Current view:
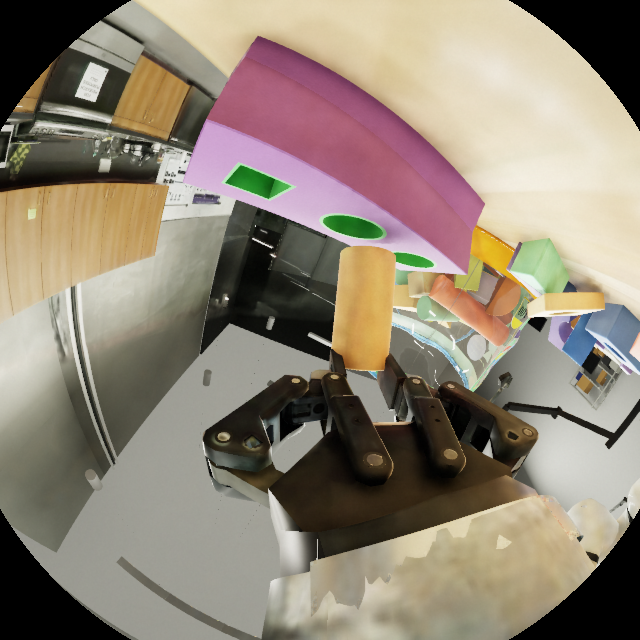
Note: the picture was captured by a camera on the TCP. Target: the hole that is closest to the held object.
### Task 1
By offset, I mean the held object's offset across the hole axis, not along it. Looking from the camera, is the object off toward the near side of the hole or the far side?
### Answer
Far side
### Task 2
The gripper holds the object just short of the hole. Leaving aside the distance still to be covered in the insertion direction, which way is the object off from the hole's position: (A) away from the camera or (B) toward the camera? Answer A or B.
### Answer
A
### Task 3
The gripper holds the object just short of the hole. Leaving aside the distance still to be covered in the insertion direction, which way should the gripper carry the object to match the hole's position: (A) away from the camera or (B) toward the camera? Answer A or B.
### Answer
B
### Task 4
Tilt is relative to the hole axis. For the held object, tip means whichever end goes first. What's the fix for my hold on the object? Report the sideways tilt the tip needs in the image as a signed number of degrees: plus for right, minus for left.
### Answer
8°
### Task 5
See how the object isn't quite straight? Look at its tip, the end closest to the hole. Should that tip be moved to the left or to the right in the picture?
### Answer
Right
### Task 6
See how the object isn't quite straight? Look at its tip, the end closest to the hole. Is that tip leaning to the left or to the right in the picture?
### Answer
Left
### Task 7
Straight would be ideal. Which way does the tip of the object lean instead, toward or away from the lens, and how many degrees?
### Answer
Away from the lens, 4°
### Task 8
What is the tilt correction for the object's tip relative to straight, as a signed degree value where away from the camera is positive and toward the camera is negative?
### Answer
-4°
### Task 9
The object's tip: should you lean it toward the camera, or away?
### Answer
toward
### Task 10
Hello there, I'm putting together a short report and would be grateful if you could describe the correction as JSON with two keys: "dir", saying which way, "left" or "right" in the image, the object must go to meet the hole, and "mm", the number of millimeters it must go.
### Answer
{"dir": "left", "mm": 13.9}
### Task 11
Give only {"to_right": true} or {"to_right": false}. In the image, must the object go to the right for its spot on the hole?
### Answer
{"to_right": false}
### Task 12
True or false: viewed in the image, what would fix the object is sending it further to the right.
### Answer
False
